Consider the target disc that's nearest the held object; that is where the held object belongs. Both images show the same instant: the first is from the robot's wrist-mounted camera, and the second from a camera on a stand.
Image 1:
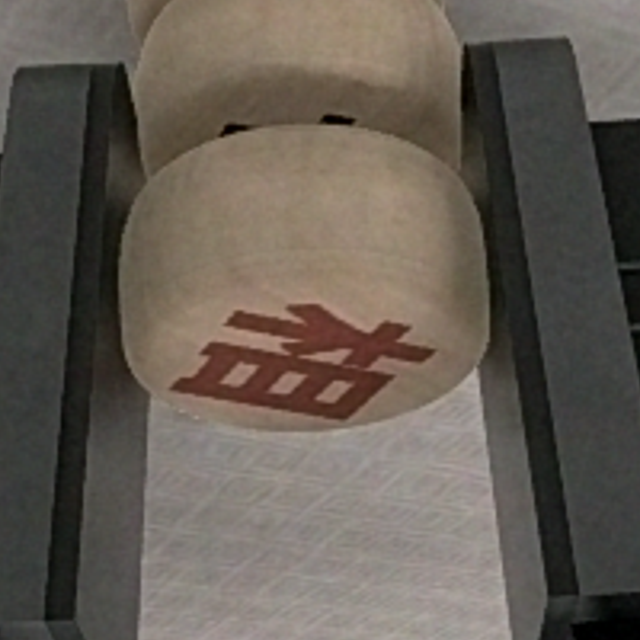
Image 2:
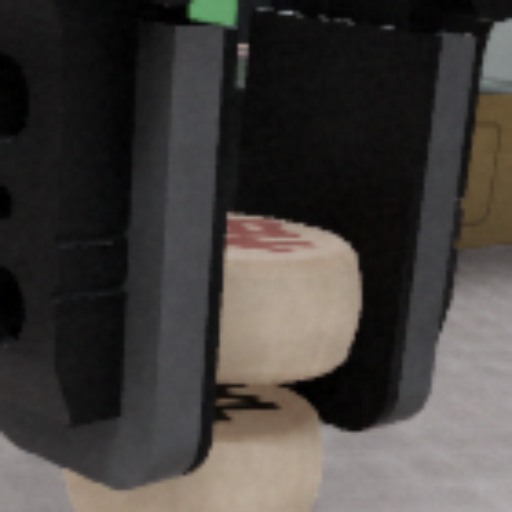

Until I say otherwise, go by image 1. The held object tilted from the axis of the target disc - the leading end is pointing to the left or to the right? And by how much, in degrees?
0°

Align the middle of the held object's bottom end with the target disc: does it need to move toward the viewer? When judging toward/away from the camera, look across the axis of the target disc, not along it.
no

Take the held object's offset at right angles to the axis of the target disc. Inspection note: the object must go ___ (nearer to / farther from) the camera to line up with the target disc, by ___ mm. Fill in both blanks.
Farther from, 2.5 mm
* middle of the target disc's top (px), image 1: (304, 168)
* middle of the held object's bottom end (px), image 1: (301, 215)
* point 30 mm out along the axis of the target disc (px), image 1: (324, 601)
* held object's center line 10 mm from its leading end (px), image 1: (307, 350)
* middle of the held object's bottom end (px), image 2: (221, 350)
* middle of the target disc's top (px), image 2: (196, 399)
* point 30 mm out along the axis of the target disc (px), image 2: (215, 71)
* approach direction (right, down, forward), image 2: [-0.08, 0.94, 0.32]
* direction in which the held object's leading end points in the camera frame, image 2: [-0.09, 0.94, 0.34]
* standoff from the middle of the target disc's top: 5.3 mm
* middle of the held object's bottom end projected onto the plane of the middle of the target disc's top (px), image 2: (217, 405)
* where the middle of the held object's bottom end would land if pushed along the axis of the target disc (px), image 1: (298, 149)

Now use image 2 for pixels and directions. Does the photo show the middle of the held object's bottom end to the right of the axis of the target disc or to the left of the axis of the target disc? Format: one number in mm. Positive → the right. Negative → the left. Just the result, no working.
2.0
